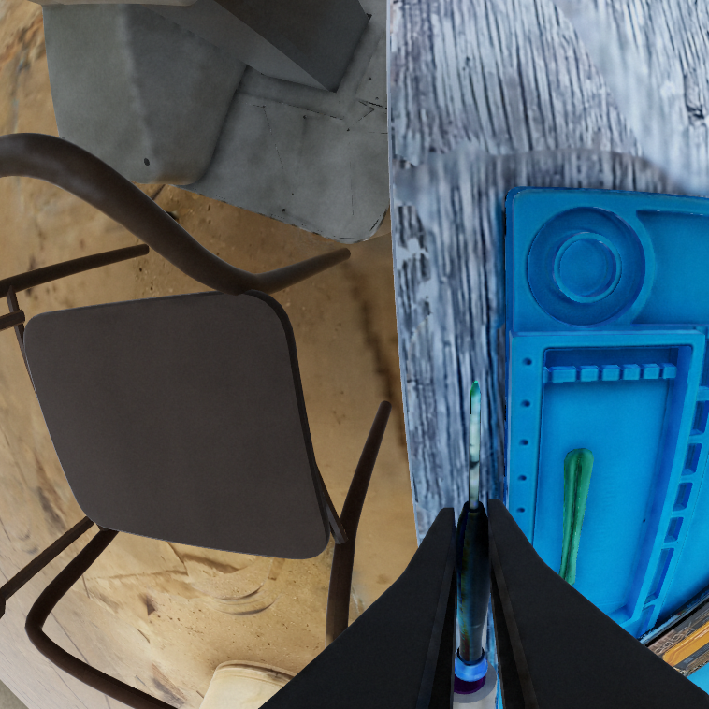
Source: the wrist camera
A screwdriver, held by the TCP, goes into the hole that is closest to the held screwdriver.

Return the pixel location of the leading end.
[470, 667]

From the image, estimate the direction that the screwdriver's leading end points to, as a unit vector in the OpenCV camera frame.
[-0.01, 0.92, 0.39]

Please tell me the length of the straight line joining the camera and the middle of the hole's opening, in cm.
18.5 cm

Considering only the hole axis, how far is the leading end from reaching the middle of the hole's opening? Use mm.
8 mm

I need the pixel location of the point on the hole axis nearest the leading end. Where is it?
[464, 667]

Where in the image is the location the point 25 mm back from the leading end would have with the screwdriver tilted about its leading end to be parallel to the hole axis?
[470, 630]

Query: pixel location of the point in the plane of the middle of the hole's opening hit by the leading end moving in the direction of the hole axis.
[470, 677]

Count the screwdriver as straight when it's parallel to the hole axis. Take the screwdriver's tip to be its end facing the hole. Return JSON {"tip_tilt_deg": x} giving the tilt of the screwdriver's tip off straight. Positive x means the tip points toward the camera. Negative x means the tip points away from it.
{"tip_tilt_deg": -5}

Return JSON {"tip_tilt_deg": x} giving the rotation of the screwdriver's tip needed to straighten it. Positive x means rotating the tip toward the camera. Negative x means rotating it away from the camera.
{"tip_tilt_deg": 5}

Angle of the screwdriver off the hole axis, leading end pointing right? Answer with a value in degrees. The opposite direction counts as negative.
0

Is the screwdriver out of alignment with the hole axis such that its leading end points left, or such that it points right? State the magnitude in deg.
0°

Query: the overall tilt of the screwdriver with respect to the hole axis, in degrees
5°
